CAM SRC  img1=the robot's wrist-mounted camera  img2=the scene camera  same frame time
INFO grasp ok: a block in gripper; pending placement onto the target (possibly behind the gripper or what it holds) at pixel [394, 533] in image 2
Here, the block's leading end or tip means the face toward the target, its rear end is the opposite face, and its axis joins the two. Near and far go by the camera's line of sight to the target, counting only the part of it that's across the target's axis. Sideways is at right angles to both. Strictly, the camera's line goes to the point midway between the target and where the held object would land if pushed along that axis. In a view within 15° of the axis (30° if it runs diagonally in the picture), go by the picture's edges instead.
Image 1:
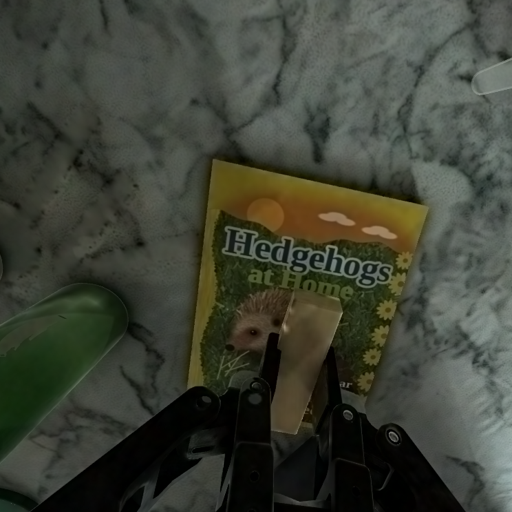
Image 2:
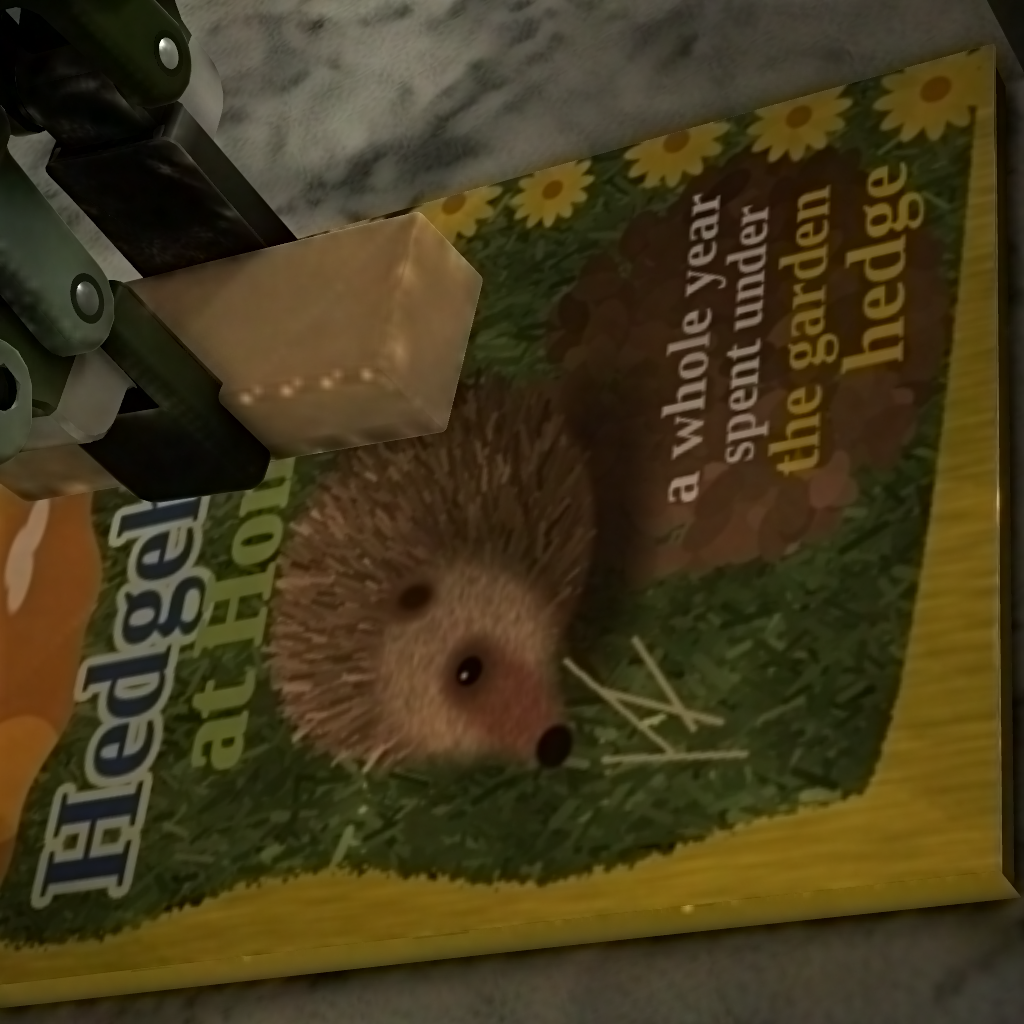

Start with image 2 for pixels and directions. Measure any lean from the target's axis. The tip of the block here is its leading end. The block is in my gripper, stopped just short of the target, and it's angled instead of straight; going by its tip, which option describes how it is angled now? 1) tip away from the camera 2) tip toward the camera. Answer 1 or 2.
2
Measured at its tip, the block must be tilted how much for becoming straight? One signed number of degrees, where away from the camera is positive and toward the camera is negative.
+4°
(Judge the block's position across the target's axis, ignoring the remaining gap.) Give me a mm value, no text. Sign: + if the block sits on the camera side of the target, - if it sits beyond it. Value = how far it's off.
-3.2
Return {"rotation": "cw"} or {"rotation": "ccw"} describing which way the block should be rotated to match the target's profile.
{"rotation": "ccw"}
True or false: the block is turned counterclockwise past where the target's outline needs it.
False
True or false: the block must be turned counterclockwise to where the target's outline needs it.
True
